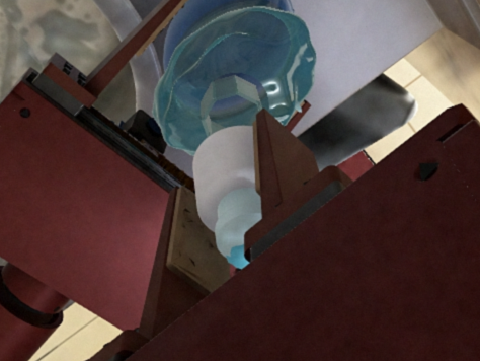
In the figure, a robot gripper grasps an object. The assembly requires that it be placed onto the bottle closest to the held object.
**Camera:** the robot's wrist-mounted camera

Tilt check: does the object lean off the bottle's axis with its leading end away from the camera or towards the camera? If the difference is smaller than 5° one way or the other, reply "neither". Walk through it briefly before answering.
Leading end at (239, 163)
30 mm back along its center line: (251, 225)
If it were straight, that would be at (245, 209)
The difference has a component of 18.1 px away from the camera
At about 2.9 px/mm, that's 18.1 / 2.9 = 6.2 mm
Its tail end leans asin(6.2 / 30) = 12° that way, so its leading end points towards the camera
Answer: towards
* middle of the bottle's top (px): (234, 122)
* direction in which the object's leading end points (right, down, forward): [-0.17, -0.62, 0.77]
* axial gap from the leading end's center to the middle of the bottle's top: 36.8 mm
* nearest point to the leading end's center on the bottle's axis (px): (240, 164)
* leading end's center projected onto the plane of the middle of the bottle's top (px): (233, 121)
